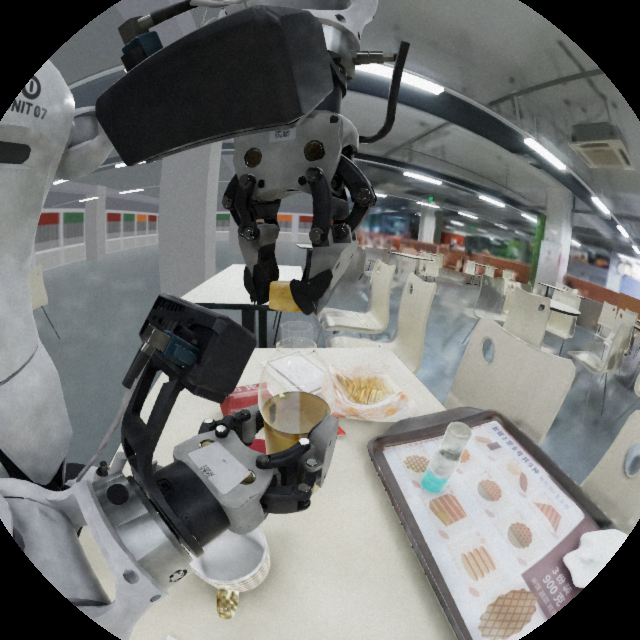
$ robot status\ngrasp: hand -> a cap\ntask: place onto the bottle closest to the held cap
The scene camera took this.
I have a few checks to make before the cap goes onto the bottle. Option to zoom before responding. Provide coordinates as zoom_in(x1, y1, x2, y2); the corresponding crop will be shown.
zoom_in(250, 270, 350, 370)
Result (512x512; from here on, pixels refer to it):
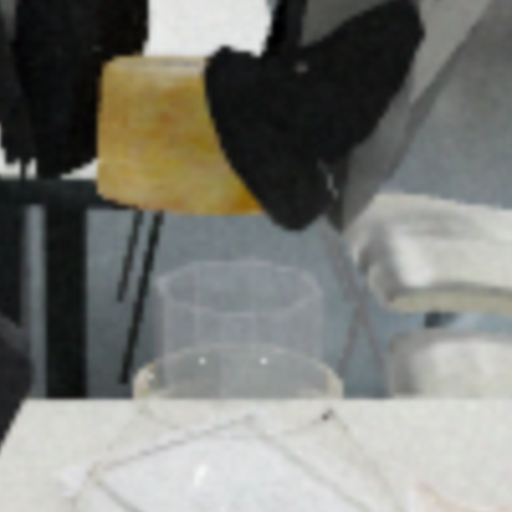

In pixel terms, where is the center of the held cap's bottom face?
(205, 192)

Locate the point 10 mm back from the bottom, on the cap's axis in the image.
(208, 117)

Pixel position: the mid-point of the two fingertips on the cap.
(215, 187)

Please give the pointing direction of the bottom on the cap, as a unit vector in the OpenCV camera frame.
[-0.07, 0.97, 0.24]

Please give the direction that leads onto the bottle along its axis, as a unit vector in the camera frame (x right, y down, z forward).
[-0.05, 0.94, 0.33]

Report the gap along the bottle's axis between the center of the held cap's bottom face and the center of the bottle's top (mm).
14

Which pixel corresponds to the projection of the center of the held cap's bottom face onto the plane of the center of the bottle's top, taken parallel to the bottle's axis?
(203, 293)

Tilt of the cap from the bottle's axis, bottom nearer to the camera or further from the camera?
nearer

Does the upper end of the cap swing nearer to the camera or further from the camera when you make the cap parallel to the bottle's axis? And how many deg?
5° nearer

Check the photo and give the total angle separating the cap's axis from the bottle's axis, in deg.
5

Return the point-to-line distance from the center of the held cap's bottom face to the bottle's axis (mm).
6
